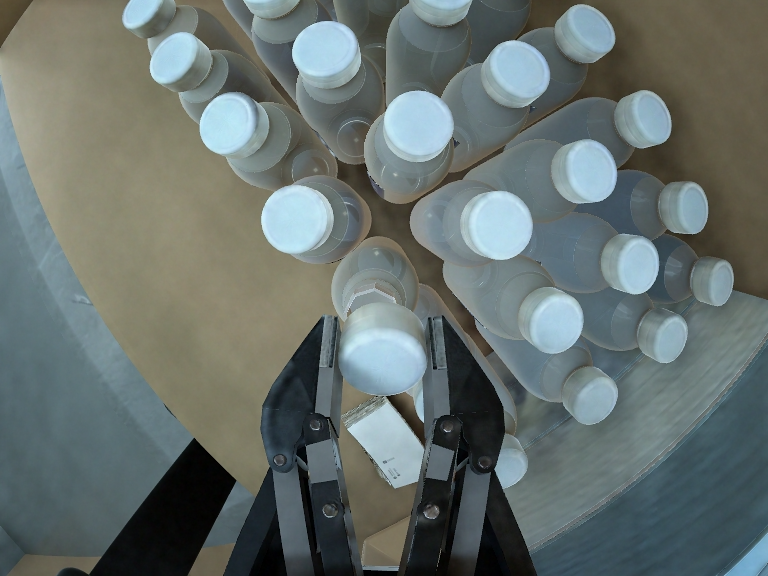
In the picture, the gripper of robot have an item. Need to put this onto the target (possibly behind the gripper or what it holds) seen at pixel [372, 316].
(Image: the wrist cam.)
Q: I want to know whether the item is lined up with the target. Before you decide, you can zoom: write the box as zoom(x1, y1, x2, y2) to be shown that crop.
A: zoom(320, 240, 470, 390)
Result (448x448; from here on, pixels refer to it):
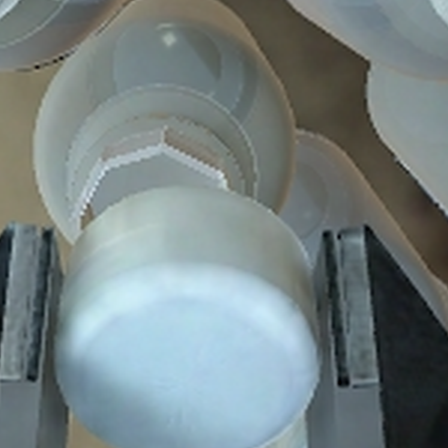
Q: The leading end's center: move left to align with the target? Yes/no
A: yes
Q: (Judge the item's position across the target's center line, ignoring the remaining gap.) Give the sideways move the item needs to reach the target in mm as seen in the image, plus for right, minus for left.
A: -5 mm
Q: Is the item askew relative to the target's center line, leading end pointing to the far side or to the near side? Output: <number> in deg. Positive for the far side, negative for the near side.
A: -19
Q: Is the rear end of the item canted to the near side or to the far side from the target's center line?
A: far side
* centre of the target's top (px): x=155, y=228
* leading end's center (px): x=188, y=287
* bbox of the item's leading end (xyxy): [64, 182, 312, 378]
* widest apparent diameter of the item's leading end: 248 px
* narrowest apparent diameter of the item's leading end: 195 px
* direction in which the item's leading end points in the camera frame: [0.01, -0.50, 0.87]
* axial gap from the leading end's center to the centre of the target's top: 28 mm
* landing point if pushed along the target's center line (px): x=189, y=229
